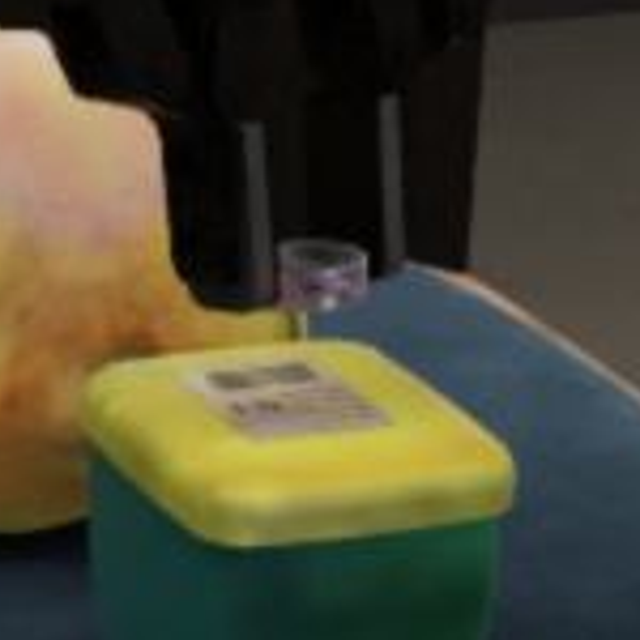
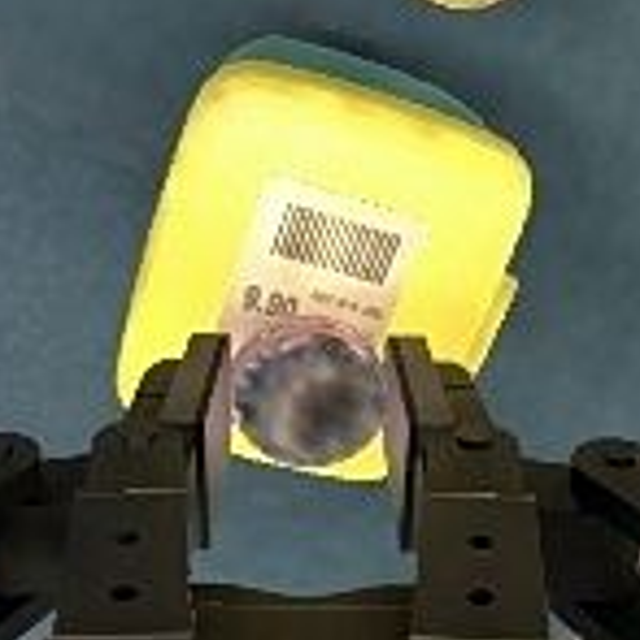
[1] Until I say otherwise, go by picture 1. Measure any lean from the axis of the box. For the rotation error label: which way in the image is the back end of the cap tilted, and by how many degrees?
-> Left, 4°
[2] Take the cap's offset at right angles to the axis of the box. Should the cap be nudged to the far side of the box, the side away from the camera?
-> Yes
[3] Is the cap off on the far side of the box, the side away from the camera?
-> No
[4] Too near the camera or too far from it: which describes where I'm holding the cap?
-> Too near the camera.
